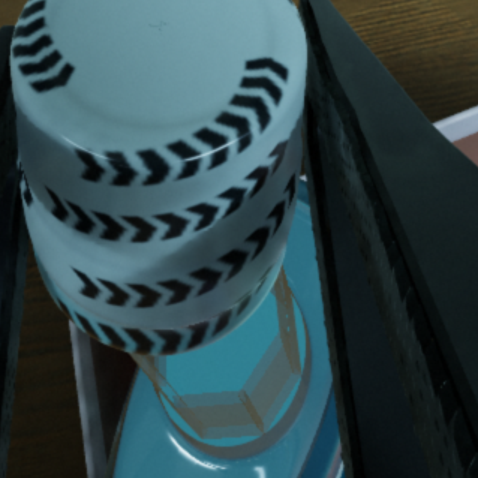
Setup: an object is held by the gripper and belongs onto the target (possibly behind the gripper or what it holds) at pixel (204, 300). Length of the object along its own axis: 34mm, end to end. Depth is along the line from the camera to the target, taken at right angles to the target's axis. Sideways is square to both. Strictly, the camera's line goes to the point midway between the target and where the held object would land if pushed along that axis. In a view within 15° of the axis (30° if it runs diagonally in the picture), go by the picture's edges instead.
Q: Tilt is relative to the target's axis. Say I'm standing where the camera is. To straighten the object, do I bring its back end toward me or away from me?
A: Toward

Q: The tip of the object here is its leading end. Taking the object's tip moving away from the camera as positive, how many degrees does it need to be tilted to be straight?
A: 3°

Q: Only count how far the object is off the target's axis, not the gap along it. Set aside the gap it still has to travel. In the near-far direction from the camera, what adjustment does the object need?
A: Move it nearer the camera.

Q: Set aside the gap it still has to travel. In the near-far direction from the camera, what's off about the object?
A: It's too far from the camera.

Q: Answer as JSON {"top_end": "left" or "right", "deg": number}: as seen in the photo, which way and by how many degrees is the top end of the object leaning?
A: {"top_end": "right", "deg": 15}

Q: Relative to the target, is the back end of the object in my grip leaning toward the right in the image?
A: Yes
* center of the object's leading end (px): [161, 209]
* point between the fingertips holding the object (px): [164, 46]
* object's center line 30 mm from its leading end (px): [159, 49]
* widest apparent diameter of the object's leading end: 262 px
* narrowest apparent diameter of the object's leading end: 252 px
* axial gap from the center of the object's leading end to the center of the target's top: 30.7 mm
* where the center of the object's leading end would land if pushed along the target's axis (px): [200, 285]
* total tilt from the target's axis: 15 degrees
